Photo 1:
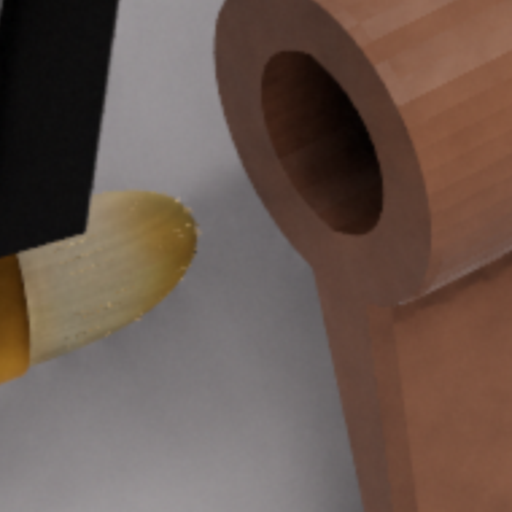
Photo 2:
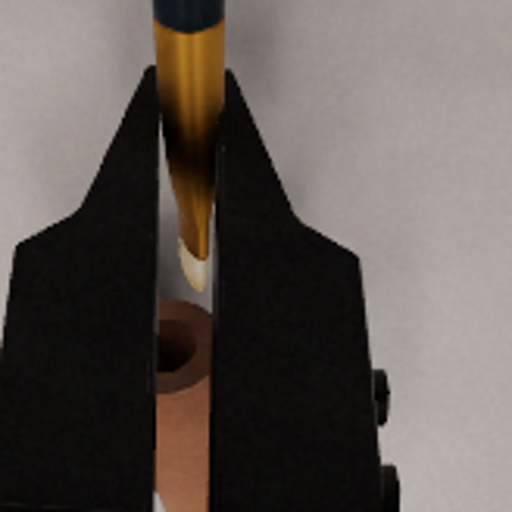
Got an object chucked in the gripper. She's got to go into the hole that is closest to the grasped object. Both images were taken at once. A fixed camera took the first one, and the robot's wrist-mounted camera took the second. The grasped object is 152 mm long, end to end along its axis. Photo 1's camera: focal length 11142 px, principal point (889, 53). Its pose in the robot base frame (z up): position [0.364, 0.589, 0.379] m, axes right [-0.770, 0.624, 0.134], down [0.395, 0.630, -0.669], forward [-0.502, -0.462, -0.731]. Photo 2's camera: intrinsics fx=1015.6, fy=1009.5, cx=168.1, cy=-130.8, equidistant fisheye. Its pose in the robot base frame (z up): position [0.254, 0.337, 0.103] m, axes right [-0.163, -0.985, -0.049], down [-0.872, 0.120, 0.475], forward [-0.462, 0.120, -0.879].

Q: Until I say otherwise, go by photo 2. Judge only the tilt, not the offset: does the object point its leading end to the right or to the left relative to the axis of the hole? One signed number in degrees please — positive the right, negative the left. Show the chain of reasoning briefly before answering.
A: Leading end at (194, 284)
30 mm back along its center line: (191, 115)
If it were straight, that would be at (155, 119)
The difference has a component of 36.0 px to the right
At about 9.09 px/mm, that's 36.0 / 9.09 = 4.0 mm
Its back end leans asin(4.0 / 30) = 8° that way, so its leading end points to the left
So: -8
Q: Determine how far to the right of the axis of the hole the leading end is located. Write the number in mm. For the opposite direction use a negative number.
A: 5.8
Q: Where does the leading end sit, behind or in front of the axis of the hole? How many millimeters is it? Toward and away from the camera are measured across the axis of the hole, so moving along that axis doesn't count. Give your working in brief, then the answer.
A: Photo 2: leading end at (194, 284), hole at (163, 345)
Photo 1: leading end at (200, 226), hole at (321, 142)
Let g be the gap along the axis, d the offset away from photo 2's camera, and s the offset to the right in photo 2
s ≈ 5.8 mm
In photo 2 it looks 6.6 mm out along the axis: 0.59 g + 0.81 d - 0.03 s = 6.6
In photo 1 it looks 6.2 mm out along the axis: 0.89 g + 0.31 d + 0.34 s = 6.2
Solving: g = 2.5 mm, d = 6.6 mm
So: Behind, 6.6 mm
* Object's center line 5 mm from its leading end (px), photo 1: (98, 264)
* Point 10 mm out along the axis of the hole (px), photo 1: (131, 238)
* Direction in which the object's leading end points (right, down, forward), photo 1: [0.85, -0.32, 0.43]
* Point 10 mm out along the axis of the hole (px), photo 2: (149, 299)
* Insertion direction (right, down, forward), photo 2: [0.16, 0.87, 0.46]
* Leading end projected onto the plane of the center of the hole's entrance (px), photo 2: (197, 296)
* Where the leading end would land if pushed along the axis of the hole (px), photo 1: (247, 203)
